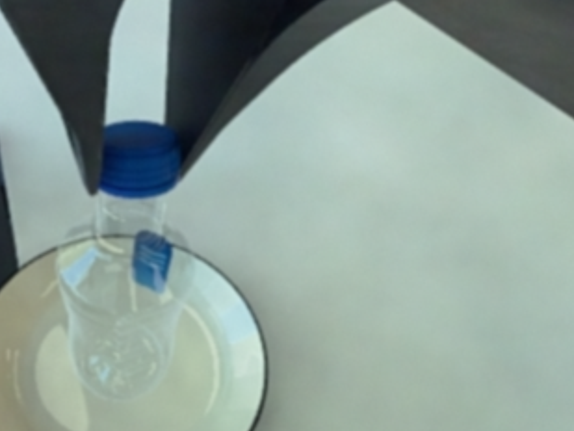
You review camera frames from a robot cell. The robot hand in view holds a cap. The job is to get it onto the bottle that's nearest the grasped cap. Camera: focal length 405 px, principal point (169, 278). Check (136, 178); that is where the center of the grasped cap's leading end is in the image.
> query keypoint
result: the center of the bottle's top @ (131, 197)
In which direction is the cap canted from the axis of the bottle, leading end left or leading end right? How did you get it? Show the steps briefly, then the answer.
Leading end at (136, 178)
10 mm back along its center line: (135, 152)
If it were straight, that would be at (138, 155)
The difference has a component of 3.0 px left
At about 2.81 px/mm, that's 3.0 / 2.81 = 1.1 mm
Its rear end leans asin(1.1 / 10) = 6° that way, so its leading end points right
Answer: right
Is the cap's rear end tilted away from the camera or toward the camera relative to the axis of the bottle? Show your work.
If it were straight, the cap would be seen about 51° from end-on
It's seen about 64° from end-on
Its rear end leans 64 - 51 = 13° away from the camera, so its leading end points toward the camera
Answer: away
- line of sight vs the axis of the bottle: 48°
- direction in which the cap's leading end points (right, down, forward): [-0.01, 0.77, 0.64]
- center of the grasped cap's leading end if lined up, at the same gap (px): (132, 182)
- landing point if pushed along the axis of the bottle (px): (135, 192)
